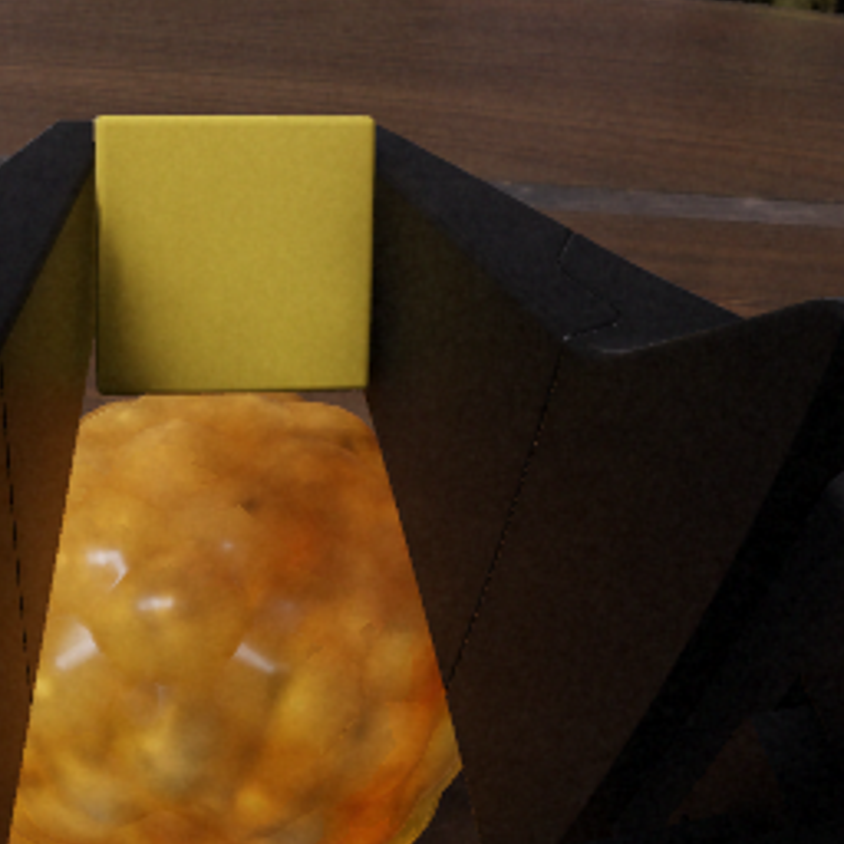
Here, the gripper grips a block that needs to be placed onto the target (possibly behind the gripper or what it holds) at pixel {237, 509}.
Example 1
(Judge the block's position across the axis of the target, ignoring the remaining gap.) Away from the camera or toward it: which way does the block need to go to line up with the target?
away
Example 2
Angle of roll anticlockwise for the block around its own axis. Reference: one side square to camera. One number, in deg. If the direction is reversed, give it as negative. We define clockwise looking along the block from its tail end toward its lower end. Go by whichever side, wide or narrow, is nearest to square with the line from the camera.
7
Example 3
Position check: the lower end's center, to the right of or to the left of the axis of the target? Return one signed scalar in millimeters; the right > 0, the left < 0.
-3.1
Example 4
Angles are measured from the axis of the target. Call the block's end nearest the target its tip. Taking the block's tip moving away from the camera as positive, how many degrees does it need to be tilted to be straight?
27°
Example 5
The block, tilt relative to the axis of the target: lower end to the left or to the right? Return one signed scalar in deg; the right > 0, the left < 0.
2
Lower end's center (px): (219, 365)
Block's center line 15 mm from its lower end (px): (220, 214)
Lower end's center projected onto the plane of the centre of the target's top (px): (208, 564)
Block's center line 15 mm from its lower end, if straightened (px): (224, 239)
